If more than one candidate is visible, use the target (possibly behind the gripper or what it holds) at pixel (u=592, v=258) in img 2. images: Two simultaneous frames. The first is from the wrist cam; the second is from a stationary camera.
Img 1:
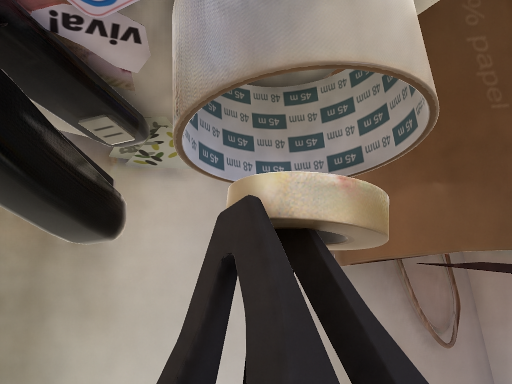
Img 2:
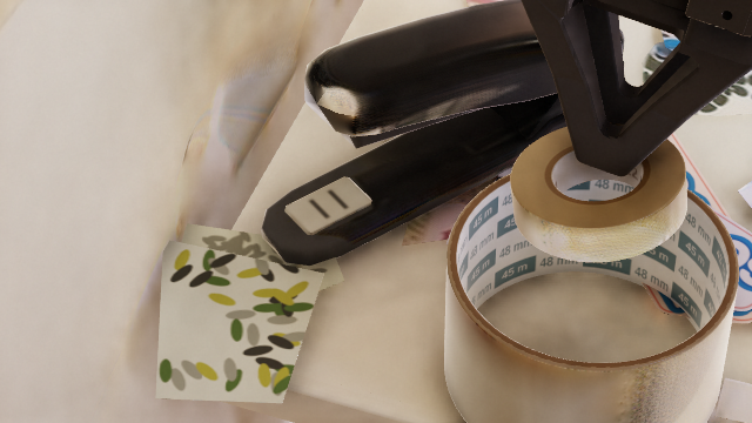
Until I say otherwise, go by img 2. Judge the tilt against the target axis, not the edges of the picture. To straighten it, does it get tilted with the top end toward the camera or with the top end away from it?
Top toward
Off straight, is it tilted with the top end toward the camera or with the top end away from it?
Top away
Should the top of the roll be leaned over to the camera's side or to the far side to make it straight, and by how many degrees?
To the camera's side, 6 degrees.
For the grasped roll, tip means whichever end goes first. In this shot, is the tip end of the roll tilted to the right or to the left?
It's tilted to the right.
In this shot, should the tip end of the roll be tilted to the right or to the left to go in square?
It should be tilted to the left.
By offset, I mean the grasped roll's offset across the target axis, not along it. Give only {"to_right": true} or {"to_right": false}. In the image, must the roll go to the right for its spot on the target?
{"to_right": false}
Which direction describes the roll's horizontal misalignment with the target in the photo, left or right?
Right
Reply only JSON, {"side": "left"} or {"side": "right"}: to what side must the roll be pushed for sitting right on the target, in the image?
{"side": "left"}
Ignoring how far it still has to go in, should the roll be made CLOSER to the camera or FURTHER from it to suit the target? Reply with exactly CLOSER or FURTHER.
CLOSER
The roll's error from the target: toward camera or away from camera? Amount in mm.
Away from camera, 1.6 mm.
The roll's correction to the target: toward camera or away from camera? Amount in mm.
Toward camera, 1.6 mm.
